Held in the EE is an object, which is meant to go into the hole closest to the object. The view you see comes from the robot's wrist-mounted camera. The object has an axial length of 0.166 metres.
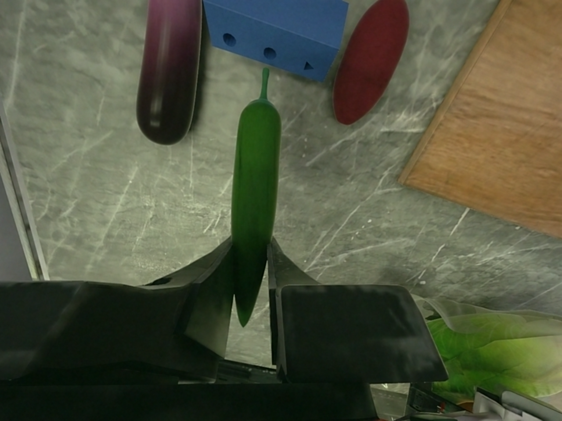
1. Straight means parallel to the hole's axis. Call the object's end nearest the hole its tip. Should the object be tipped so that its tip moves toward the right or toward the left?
Its tip should move toward the right.
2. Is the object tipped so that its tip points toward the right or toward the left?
Its tip points toward the left.
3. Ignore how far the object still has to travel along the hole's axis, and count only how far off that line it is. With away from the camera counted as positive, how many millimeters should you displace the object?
-4 mm
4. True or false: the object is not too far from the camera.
False
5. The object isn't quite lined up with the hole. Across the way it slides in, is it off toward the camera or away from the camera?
away
